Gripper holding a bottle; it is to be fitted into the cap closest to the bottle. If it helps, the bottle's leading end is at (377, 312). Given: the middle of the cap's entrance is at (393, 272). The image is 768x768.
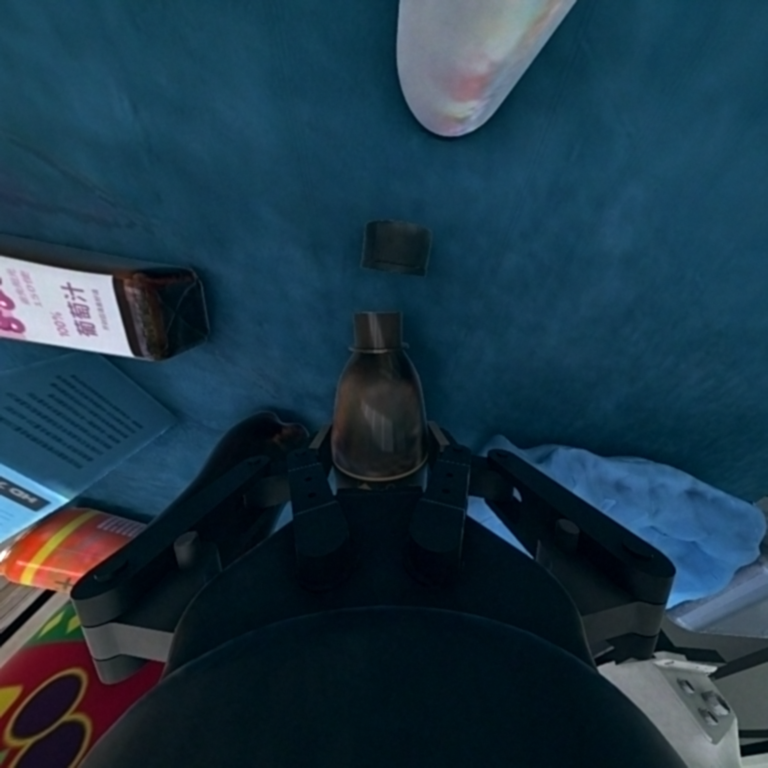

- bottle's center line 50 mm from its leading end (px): (379, 402)
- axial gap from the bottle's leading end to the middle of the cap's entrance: 19.4 mm
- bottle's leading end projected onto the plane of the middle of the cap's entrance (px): (382, 270)
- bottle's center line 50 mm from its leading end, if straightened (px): (367, 396)
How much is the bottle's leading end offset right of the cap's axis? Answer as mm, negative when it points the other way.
-5.1
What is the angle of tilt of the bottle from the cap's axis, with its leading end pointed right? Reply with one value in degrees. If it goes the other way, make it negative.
-9
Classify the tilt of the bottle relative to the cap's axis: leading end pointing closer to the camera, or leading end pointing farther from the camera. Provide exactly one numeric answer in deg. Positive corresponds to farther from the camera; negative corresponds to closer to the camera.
+8
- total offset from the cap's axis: 5.1 mm
